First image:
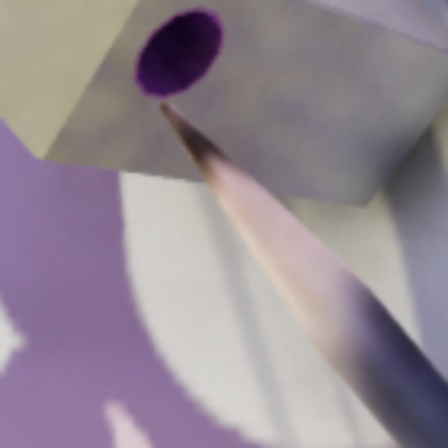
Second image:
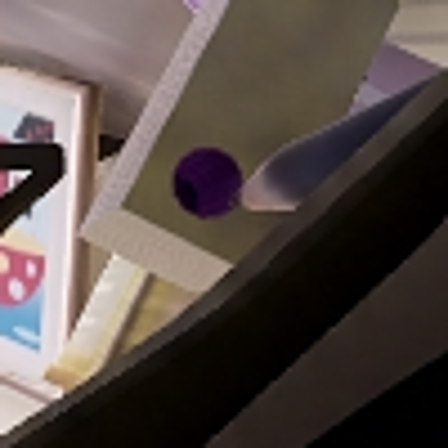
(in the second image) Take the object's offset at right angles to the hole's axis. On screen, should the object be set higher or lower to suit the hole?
higher
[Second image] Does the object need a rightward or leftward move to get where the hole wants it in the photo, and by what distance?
Leftward, 2.8 mm
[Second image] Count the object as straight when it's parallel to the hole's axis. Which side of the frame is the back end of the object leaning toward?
Right
